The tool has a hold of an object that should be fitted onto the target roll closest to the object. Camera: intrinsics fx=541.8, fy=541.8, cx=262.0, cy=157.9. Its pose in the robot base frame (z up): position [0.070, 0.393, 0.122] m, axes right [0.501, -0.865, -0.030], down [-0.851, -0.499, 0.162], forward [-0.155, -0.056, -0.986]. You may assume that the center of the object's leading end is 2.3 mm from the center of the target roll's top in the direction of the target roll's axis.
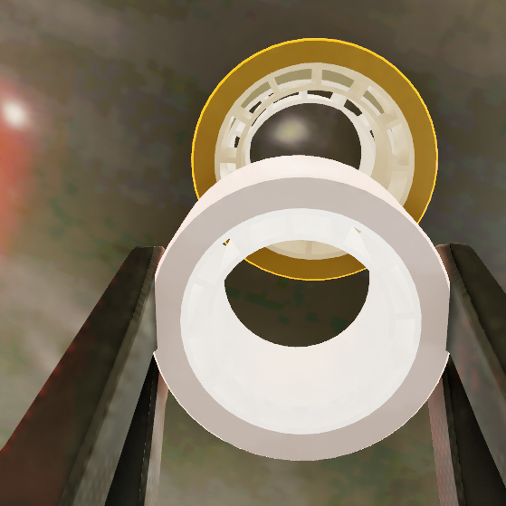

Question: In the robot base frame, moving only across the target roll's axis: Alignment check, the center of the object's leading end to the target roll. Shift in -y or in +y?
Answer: +y
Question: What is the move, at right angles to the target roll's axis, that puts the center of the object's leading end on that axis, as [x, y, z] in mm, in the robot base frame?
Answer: [18.8, 7.5, 0.0]
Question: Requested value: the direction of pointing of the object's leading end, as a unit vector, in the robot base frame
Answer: [0.00, 0.00, -1.00]
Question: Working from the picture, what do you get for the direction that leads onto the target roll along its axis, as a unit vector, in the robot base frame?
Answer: [0.00, 0.00, -1.00]
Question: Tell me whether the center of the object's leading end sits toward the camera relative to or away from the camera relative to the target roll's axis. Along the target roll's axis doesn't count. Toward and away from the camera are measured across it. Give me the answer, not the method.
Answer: away
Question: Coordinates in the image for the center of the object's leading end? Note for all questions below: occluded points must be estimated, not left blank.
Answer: [296, 279]
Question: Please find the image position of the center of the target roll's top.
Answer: [314, 164]
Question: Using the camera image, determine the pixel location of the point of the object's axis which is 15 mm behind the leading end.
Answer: [299, 318]
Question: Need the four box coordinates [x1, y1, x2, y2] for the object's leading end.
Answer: [171, 155, 423, 394]
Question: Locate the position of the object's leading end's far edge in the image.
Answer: [316, 393]
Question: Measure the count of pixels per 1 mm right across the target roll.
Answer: 5.8
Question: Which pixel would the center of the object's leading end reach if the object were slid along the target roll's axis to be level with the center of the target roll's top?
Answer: [296, 274]
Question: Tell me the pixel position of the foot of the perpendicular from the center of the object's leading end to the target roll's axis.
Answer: [315, 166]
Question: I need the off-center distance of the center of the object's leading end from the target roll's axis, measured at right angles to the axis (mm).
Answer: 20.2 mm
